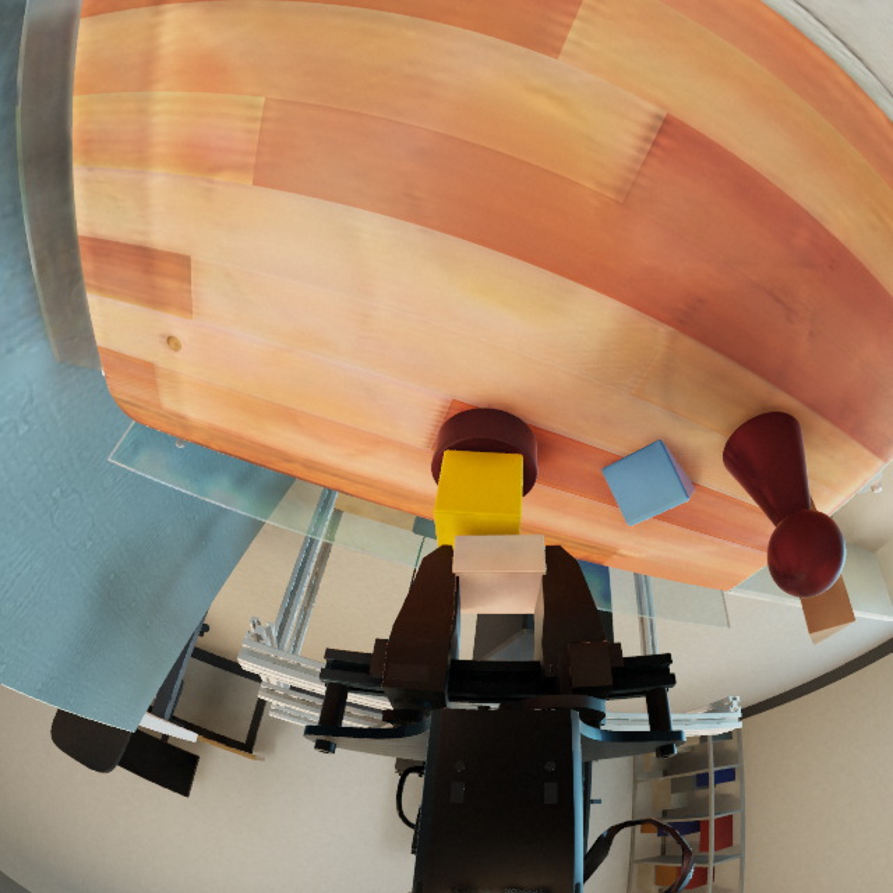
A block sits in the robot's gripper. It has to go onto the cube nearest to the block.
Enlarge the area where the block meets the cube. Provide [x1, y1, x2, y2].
[360, 410, 610, 660]
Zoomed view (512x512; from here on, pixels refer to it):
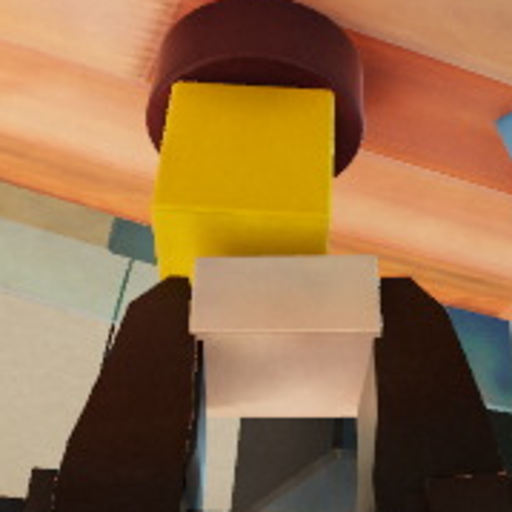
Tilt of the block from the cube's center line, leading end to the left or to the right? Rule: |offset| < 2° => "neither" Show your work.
Leading end at (285, 304)
10 mm back along its center line: (285, 356)
If it were straight, that would be at (281, 357)
The difference has a component of 3.5 px to the right
At about 6.23 px/mm, that's 3.5 / 6.23 = 0.6 mm
Its rear end leans asin(0.6 / 10) = 3° that way, so its leading end points to the left
=> left
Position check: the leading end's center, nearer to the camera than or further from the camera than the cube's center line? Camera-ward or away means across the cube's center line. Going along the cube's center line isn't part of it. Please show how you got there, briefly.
Leading end at (285, 304), cube at (239, 264)
Gap along the axis ≈ 4.6 mm
Pushed straight on, it lands at (287, 281)
Its miss has a component of 13.9 px further from the camera
Scale that way ≈ 3.18 px/mm
Offset = 13.9 / 3.18 = 4.4 mm
=> further
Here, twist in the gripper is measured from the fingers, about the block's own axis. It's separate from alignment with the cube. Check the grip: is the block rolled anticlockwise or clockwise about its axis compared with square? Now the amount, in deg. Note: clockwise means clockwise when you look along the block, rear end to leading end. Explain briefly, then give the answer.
Across its leading end, its midline runs from (200, 305) to (370, 303)
Square in the fingers, that would run from (200, 303) to (369, 305)
So it's rolled about 2° anticlockwise
=> 2° anticlockwise
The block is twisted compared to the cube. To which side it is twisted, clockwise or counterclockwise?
Counterclockwise
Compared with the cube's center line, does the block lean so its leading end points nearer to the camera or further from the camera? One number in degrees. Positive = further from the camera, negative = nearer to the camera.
3
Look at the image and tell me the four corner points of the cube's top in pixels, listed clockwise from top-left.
(148, 206), (332, 219), (319, 312), (160, 300)
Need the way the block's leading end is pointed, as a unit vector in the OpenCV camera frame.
[0.07, -0.67, 0.74]
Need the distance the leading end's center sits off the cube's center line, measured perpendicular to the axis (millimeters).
9.3
